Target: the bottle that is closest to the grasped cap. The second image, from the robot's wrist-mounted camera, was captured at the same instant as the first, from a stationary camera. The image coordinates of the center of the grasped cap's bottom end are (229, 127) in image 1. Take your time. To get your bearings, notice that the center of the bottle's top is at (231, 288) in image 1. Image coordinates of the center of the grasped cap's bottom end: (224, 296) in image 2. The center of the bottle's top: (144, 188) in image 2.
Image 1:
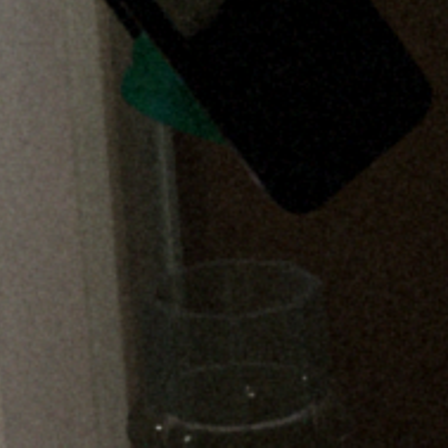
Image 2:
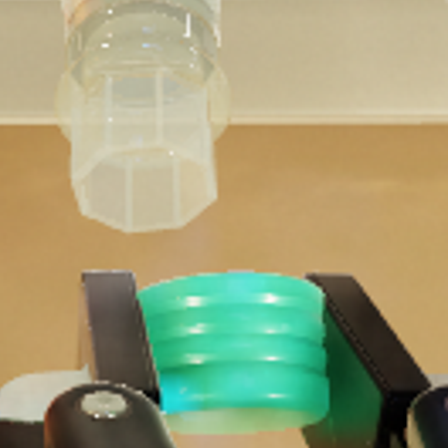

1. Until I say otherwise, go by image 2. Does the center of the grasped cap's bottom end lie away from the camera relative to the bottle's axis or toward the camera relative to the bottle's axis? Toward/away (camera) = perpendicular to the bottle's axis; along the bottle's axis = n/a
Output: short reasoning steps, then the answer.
Image 2: leading end at (224, 296), bottle at (144, 188)
Image 1: leading end at (229, 127), bottle at (231, 288)
Let g be the gap along the axis, d the offset away from image 2's camera, and s the offset to the right in image 2
s ≈ 10.1 mm
In image 2 it looks 14.6 mm out along the axis: 0.77 g + 0.64 d - 0.02 s = 14.6
In image 1 it looks 0.9 mm across the axis (right is positive): 0.93 d - 0.36 s = 0.9
Solving: g = 15.2 mm, d = 4.9 mm
Answer: away

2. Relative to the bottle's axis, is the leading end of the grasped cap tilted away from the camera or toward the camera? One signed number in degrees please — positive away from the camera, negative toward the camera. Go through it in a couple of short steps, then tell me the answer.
If it were straight, the grasped cap would be seen about 55° from end-on
It's seen about 76° from end-on
Its back end leans 76 - 55 = 21° away from the camera, so its leading end points toward the camera
Answer: -21

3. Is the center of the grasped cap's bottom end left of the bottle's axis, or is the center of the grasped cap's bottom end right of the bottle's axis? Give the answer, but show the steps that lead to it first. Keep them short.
Leading end at (224, 296), bottle at (144, 188)
Gap along the axis ≈ 15.3 mm
Pushed straight on, it lands at (218, 206)
Its miss has a component of 73.7 px right
Scale that way ≈ 7.27 px/mm
Offset = 73.7 / 7.27 = 10.1 mm
Answer: right
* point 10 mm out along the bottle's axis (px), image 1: (225, 204)
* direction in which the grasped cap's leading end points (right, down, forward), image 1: [-0.26, 0.95, 0.16]
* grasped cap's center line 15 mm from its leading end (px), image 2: (229, 407)
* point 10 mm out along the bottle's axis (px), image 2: (145, 245)
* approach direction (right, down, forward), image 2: [0.04, -0.82, 0.57]
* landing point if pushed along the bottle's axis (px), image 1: (237, 254)
